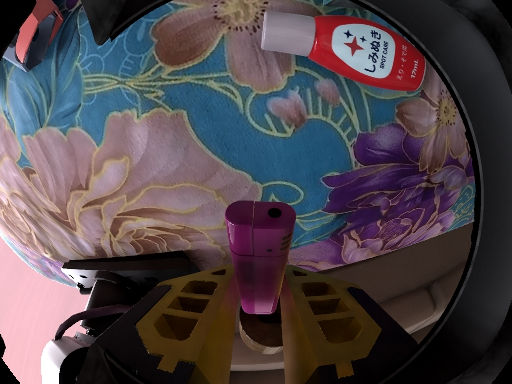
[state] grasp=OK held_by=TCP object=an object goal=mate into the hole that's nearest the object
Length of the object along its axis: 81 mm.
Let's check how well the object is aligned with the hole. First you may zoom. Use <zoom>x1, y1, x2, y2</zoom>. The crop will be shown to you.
<zoom>190, 240, 300, 350</zoom>
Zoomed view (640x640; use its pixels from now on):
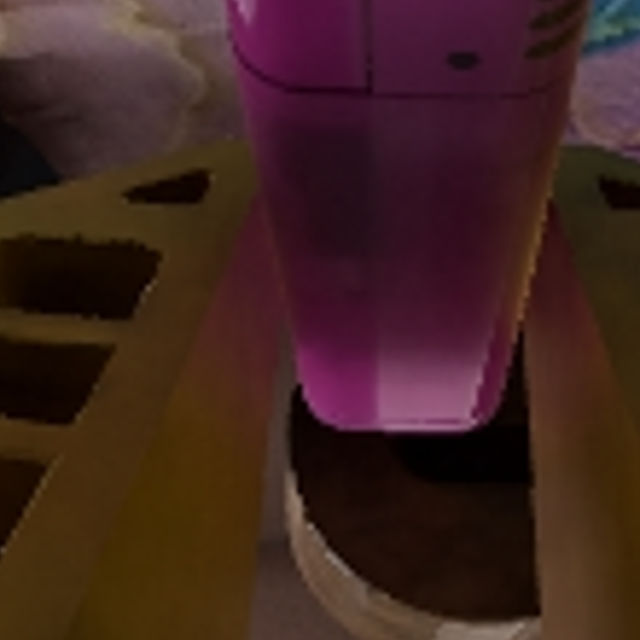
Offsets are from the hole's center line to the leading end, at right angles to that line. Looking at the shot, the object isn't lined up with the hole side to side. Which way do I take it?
Right
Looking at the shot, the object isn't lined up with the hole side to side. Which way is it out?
Left
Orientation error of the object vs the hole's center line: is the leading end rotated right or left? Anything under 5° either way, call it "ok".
ok
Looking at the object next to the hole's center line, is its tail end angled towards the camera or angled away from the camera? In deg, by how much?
Towards, 3.3°
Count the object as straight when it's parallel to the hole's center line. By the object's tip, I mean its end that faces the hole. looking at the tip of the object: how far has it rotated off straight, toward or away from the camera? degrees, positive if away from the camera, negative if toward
+3.3°
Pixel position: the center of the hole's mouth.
x=488, y=436
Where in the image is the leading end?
x=402, y=387
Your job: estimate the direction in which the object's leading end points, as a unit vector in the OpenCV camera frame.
[0.01, 0.76, 0.65]
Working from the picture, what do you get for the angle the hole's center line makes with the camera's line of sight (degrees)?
19.6°
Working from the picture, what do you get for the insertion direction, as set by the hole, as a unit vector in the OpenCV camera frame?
[-0.06, 0.78, 0.62]
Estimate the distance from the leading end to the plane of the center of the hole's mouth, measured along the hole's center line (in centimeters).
1.0 cm
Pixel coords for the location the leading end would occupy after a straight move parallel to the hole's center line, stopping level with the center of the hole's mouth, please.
x=396, y=417
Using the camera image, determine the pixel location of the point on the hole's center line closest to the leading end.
x=500, y=407
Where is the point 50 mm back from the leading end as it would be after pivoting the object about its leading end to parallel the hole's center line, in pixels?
x=454, y=130
